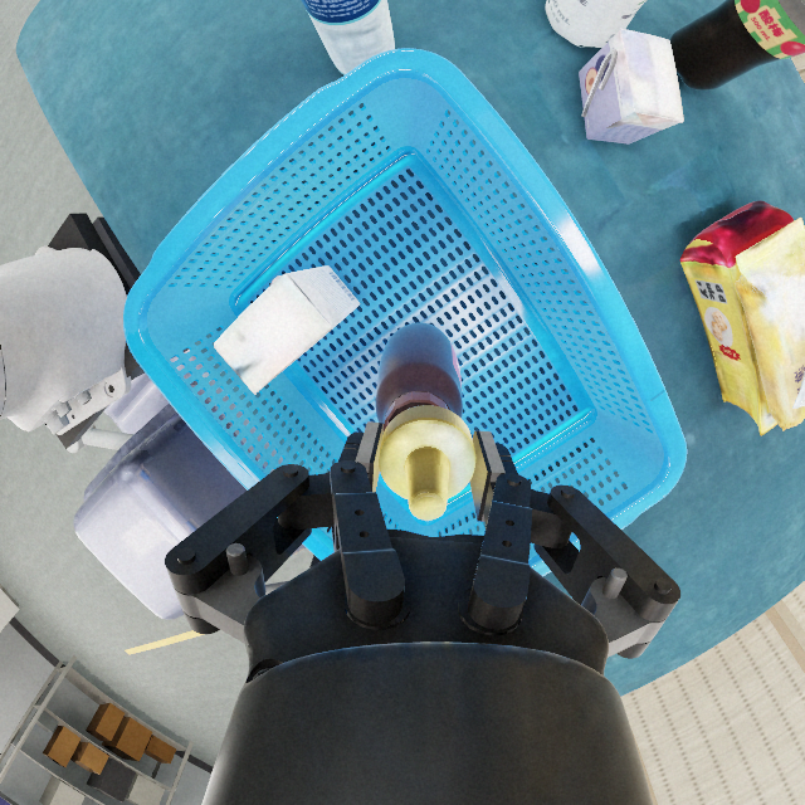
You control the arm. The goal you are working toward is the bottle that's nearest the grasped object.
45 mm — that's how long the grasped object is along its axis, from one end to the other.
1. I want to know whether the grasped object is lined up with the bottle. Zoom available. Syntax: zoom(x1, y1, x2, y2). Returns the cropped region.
zoom(320, 320, 530, 530)
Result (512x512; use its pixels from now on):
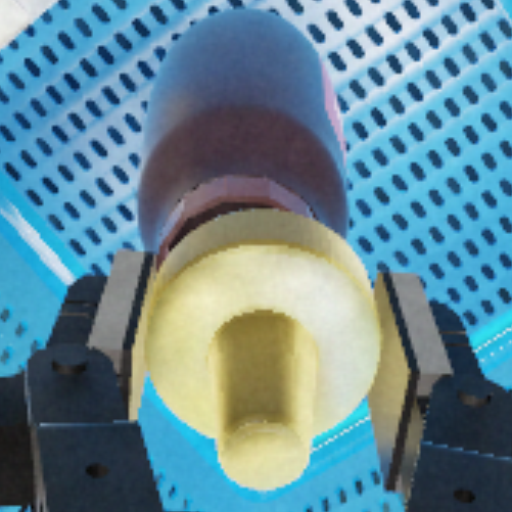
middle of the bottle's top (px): (241, 274)
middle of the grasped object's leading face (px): (262, 311)
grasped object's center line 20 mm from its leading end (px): (262, 368)
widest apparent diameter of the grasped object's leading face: 222 px
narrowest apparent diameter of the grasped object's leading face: 196 px
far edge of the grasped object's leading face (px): (260, 405)
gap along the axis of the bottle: 19 mm
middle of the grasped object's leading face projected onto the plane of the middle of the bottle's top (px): (261, 267)
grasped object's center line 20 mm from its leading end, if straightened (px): (262, 368)
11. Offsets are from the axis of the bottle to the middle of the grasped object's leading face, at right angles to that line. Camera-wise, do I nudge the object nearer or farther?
farther
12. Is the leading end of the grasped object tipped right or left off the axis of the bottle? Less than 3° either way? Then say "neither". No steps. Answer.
neither
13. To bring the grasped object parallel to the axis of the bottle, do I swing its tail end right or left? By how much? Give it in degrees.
0°
